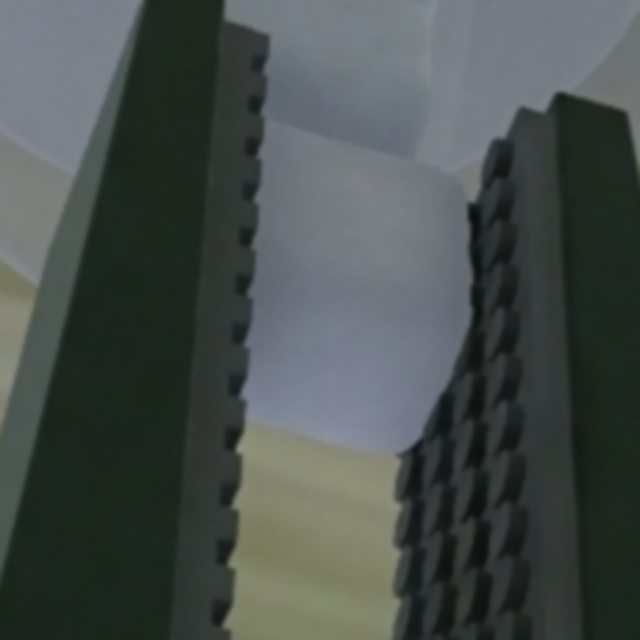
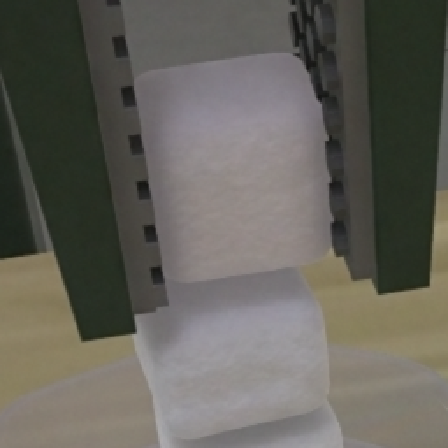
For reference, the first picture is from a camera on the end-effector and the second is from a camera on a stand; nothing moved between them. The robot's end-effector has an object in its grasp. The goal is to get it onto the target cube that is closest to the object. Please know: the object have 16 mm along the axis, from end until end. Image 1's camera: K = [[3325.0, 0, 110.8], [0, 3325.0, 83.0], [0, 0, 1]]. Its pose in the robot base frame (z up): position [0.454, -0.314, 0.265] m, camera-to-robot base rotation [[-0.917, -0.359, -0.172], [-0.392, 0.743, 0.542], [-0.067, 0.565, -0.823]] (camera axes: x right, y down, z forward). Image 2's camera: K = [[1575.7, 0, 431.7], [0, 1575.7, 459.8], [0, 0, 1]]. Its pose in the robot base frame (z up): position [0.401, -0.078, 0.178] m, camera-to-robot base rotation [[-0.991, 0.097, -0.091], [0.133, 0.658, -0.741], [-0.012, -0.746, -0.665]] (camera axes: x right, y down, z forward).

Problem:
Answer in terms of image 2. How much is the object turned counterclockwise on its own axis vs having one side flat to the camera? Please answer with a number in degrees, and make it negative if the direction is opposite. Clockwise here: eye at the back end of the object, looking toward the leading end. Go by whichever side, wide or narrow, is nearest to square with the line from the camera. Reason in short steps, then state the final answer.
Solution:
Across its leading end, its midline runs from (155, 259) to (324, 232)
Square to the camera, that would run from (154, 254) to (325, 237)
So it's rolled about 6° counterclockwise
=> 6

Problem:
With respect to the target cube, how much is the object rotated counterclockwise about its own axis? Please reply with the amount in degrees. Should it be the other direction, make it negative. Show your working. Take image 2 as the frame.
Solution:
Across its leading end, its midline runs from (155, 259) to (324, 232)
Matched to the target cube, that would run from (156, 263) to (322, 228)
So it's rolled about 5° clockwise
=> -5

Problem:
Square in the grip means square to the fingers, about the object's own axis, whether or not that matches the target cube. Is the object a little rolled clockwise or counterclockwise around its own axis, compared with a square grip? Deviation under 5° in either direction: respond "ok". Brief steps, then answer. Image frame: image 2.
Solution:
Across its leading end, its midline runs from (155, 259) to (324, 232)
Square in the fingers, that would run from (155, 258) to (324, 233)
So it's rolled about 1° counterclockwise
=> ok

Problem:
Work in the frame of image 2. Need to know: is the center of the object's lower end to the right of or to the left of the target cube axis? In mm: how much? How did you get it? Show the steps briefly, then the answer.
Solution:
Leading end at (240, 245), target cube at (219, 277)
Gap along the axis ≈ 2.7 mm
Pushed straight on, it lands at (243, 270)
Its miss has a component of 24.5 px right
Scale that way ≈ 10.94 px/mm
Offset = 24.5 / 10.94 = 2.2 mm
=> right, 2.2 mm

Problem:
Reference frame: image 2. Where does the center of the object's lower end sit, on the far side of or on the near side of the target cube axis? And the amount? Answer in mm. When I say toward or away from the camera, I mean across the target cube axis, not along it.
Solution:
far side, 0.8 mm

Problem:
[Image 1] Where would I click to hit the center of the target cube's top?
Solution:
(287, 177)

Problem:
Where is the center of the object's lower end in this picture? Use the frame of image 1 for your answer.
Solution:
(324, 204)

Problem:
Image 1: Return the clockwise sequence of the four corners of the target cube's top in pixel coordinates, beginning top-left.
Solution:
(197, 58), (431, 105), (373, 291), (148, 246)

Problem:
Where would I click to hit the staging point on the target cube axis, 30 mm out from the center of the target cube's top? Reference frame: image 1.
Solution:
(275, 492)

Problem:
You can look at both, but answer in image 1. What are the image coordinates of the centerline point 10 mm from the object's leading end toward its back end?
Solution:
(320, 304)

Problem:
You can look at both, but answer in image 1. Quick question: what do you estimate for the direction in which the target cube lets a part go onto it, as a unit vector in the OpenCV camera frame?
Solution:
[0.07, -0.56, 0.82]

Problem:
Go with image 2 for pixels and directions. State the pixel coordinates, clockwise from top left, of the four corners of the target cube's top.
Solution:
(123, 250), (276, 219), (321, 306), (157, 341)

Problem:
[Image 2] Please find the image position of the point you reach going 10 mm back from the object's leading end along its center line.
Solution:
(229, 150)

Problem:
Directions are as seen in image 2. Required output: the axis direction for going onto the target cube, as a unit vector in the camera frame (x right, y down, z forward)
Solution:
[0.01, 0.75, 0.67]

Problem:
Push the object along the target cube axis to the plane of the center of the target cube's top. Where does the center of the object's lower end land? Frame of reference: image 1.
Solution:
(325, 179)

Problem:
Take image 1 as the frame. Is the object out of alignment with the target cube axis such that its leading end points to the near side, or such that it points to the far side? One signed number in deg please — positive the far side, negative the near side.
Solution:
-1

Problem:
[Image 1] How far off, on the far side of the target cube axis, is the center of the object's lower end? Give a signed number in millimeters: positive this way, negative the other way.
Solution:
0.1
